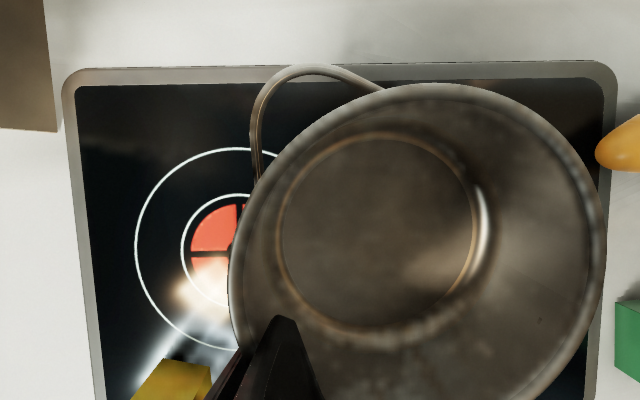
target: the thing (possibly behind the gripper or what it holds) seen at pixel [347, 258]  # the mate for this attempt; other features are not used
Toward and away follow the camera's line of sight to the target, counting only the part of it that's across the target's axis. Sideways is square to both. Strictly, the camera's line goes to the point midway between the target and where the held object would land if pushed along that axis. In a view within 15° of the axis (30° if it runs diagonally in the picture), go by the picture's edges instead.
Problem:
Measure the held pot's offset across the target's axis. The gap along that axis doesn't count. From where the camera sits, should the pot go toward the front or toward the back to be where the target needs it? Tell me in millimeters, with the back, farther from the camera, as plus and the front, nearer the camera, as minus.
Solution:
+4.9 mm

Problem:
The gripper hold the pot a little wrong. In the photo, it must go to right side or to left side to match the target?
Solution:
Left side

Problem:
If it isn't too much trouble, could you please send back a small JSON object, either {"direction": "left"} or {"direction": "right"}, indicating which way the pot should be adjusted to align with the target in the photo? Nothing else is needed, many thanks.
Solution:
{"direction": "left"}

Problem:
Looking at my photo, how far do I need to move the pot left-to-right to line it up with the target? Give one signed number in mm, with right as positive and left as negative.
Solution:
-19.3 mm

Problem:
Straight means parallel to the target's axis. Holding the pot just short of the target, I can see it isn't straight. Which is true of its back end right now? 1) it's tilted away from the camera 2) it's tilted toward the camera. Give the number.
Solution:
1
